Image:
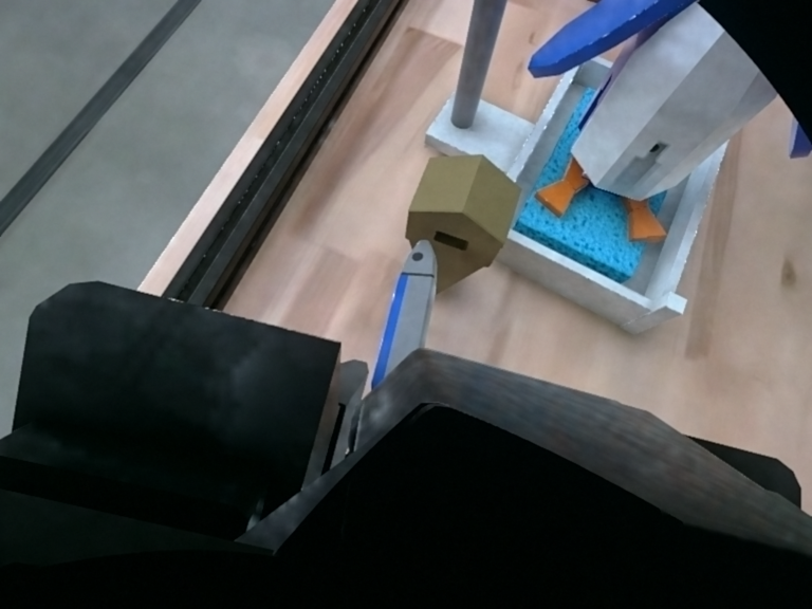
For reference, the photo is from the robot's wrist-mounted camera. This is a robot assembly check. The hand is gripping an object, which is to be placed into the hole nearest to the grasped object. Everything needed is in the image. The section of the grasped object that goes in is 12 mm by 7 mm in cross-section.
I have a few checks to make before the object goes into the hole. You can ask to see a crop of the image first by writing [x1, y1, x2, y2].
[350, 150, 560, 360]
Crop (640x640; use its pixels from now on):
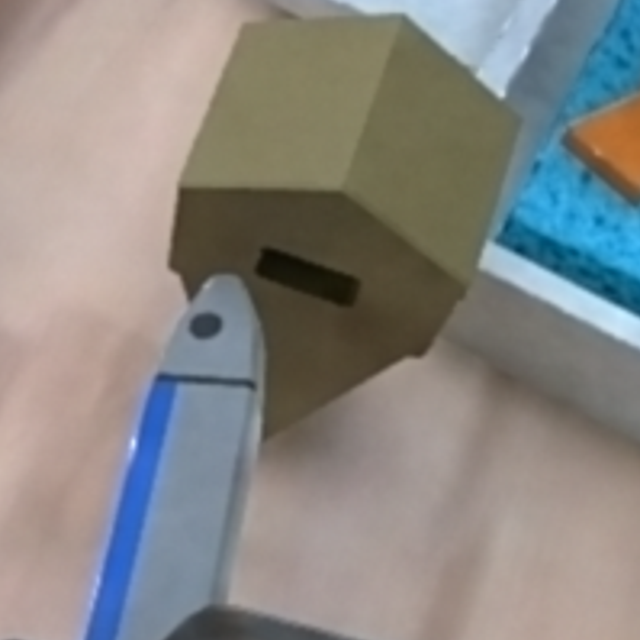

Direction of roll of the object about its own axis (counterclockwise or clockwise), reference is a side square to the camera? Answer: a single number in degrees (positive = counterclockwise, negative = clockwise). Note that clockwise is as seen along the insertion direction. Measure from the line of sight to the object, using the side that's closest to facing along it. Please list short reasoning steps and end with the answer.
Across its leading end, its midline runs from (211, 290) to (249, 292)
Square to the camera, that would run from (211, 286) to (249, 295)
So it's rolled about 15° counterclockwise
Answer: 15

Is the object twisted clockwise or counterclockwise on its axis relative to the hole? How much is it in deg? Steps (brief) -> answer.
Across its leading end, its midline runs from (211, 290) to (249, 292)
Matched to the hole, that would run from (211, 286) to (249, 295)
So it's rolled about 17° counterclockwise
Answer: counterclockwise, 17°

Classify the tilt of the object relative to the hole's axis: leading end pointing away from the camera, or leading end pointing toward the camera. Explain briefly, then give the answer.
If it were straight, the object would be seen about 63° from end-on
It's seen about 51° from end-on
Its tail end leans 63 - 51 = 12° toward the camera, so its leading end points away from the camera
Answer: away

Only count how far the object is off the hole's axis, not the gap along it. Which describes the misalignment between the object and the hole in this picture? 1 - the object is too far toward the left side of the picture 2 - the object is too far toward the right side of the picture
1

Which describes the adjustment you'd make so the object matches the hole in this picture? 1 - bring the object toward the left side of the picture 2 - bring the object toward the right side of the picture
2

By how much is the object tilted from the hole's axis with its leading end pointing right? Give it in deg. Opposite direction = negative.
-7

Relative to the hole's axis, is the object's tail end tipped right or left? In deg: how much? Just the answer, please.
right, 7°

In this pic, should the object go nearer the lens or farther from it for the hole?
Farther

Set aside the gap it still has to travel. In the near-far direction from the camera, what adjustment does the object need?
Move it farther from the camera.
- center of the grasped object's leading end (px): (230, 291)
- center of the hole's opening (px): (307, 277)
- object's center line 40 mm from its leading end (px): (161, 598)
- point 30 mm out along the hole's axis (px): (227, 503)
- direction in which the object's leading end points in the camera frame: [0.20, -0.85, 0.50]
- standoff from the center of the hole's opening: 5.9 mm
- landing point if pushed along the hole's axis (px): (246, 248)
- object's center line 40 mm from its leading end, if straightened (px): (111, 607)
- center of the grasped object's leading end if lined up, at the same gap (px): (292, 320)
